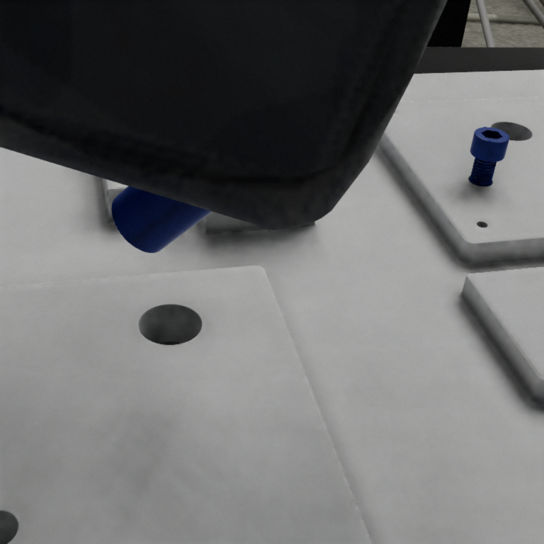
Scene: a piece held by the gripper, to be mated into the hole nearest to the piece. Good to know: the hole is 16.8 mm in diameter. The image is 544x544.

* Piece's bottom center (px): [138, 223]
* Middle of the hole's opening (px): [170, 323]
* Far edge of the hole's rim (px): [169, 304]
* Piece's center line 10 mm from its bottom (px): [166, 201]
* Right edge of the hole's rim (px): [201, 322]
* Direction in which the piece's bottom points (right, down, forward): [-0.72, 0.47, 0.52]
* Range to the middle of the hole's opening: 22.4 cm
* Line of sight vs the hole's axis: 50°
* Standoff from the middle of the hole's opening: 37.0 mm
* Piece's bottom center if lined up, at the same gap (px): [169, 206]
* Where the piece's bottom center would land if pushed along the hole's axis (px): [142, 343]
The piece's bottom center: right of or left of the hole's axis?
Left
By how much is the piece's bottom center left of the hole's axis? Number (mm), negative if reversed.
+7.5
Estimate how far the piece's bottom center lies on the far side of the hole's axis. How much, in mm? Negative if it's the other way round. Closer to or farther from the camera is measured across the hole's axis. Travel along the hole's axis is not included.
-7.7
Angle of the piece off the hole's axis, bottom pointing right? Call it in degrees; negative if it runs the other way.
-40
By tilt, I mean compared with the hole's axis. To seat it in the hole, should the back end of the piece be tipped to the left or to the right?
left
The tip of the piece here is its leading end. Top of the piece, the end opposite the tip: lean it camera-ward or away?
Away
